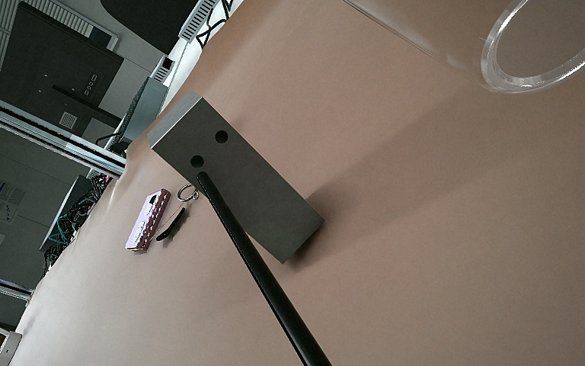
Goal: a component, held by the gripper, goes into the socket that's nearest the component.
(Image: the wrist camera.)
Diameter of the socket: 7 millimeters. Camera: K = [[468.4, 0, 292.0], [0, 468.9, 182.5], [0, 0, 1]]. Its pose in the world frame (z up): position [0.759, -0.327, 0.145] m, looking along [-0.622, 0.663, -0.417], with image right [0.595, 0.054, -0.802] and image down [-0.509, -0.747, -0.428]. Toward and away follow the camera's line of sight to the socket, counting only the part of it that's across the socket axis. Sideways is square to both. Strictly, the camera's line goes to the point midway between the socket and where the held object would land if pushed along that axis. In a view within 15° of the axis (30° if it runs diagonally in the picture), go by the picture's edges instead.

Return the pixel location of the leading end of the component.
(202, 177)
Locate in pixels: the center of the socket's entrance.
(197, 161)
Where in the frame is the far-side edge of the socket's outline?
(200, 167)
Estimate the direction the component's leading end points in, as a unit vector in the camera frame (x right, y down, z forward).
[-0.38, -0.36, 0.86]
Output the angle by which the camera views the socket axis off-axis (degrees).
15.4°
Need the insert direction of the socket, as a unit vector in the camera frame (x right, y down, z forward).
[-0.33, -0.27, 0.91]
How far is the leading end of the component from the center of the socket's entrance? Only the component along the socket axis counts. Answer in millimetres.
26.3 mm
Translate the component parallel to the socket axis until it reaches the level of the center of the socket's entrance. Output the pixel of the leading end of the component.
(194, 164)
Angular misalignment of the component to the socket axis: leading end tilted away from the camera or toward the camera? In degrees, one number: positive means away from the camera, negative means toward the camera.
-6.5
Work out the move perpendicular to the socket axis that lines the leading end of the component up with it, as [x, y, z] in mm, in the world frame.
[1.5, 1.2, -0.4]
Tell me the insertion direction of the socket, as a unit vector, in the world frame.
[-0.62, 0.78, 0.00]
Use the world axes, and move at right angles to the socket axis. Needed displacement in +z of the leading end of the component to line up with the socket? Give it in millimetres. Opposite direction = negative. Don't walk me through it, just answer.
-0.4
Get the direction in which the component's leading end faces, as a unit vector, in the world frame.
[-0.58, 0.81, 0.10]
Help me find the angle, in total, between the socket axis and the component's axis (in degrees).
6.5°
